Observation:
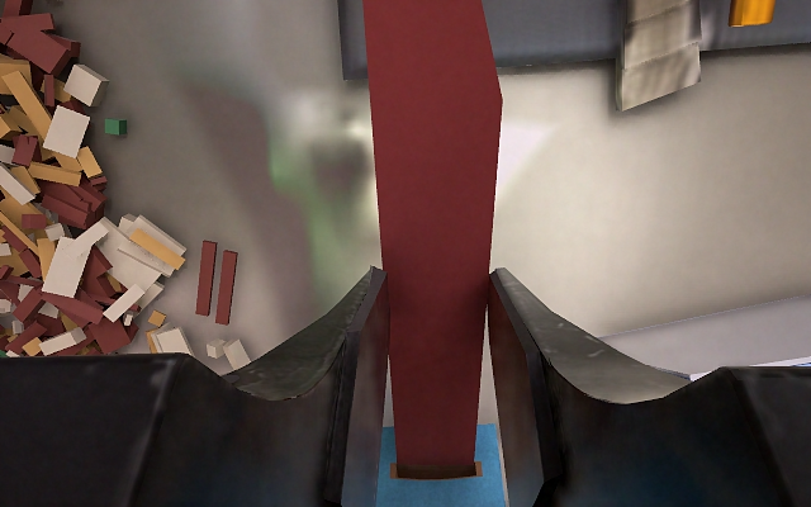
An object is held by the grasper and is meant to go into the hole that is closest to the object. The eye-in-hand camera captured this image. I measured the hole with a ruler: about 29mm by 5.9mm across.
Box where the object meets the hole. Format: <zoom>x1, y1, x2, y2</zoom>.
<zoom>280, 200, 580, 500</zoom>
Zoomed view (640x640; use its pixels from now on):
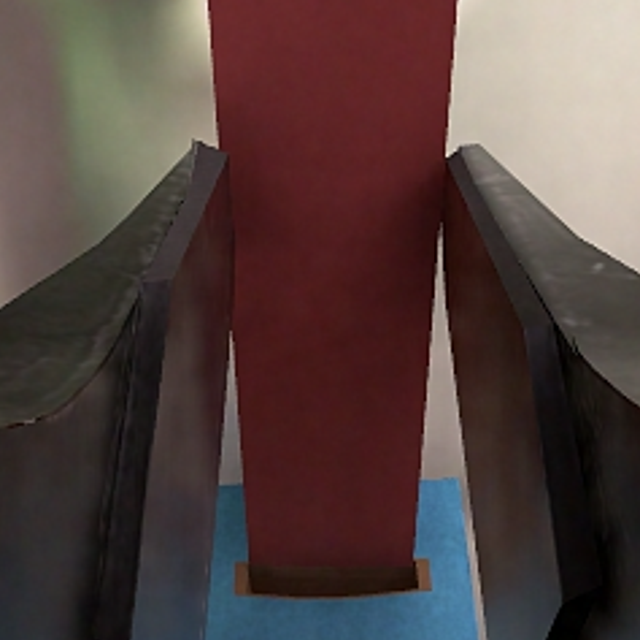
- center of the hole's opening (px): (331, 579)
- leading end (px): (330, 556)
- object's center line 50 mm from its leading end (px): (328, 349)
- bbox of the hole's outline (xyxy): [246, 560, 417, 597]
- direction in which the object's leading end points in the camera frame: [0.04, 0.81, 0.59]
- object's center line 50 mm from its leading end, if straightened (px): (322, 386)
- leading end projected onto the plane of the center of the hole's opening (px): (331, 567)
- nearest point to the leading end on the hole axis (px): (331, 567)
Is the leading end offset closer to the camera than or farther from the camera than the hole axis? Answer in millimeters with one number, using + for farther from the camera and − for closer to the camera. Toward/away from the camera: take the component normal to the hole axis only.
+2.1
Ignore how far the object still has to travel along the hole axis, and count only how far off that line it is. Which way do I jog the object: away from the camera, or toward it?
toward
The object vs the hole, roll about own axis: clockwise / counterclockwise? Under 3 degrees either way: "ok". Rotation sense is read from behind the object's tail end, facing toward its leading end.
ok
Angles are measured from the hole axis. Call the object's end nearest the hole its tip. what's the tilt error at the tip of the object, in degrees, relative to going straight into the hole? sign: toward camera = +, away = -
+7°
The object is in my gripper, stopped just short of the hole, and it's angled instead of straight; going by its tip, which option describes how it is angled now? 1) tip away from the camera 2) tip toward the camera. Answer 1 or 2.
2
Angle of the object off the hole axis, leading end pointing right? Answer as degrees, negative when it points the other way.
-1
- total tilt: 7 degrees
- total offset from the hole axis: 2.1 mm
